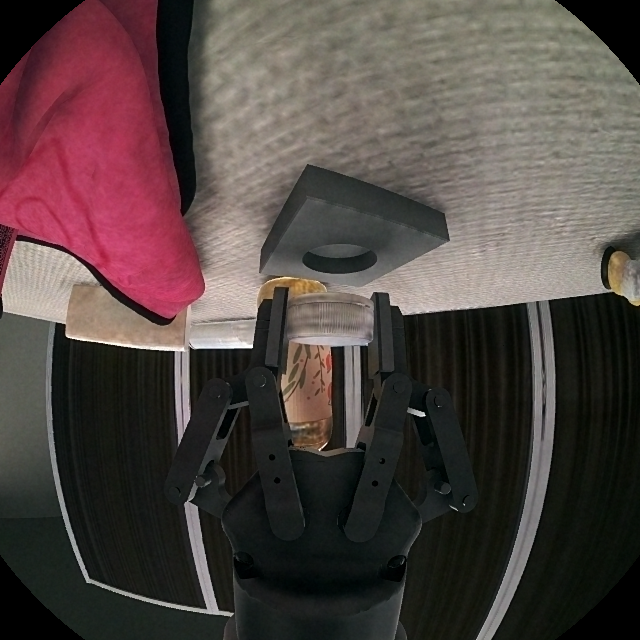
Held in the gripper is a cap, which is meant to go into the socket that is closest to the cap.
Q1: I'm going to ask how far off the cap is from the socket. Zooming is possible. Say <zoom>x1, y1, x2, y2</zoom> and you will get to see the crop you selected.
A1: <zoom>230, 170, 440, 380</zoom>
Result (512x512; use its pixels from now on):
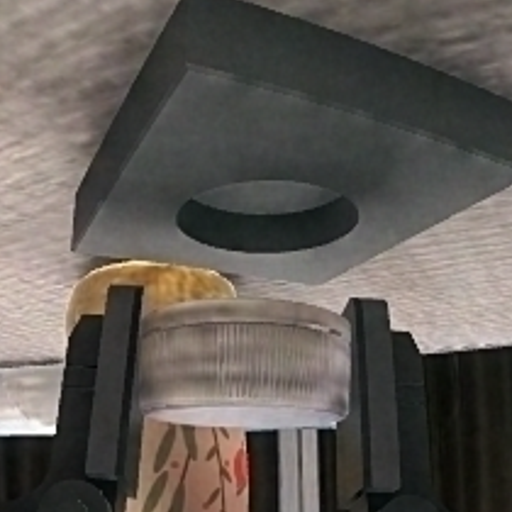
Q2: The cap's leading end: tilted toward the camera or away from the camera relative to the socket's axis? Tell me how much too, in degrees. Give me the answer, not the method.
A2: 0°
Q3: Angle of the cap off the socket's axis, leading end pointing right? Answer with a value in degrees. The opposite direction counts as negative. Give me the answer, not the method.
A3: 1
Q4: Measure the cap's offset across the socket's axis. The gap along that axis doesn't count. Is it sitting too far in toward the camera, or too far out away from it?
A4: Too far in toward the camera
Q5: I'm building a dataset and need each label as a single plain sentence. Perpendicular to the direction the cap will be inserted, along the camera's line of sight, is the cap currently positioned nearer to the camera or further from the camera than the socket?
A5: It is positioned nearer to the camera.
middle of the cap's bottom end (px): x=245, y=326
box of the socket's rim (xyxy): [176, 180, 358, 253]
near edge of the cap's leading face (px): x=242, y=296
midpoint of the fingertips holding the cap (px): x=245, y=335
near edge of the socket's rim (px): x=268, y=180
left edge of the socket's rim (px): x=176, y=223
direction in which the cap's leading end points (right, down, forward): [0.02, -0.98, 0.18]
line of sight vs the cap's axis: 76°
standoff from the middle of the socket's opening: 2.78 cm
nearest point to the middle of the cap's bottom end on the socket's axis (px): x=269, y=342
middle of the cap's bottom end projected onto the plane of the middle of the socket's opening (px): x=244, y=194
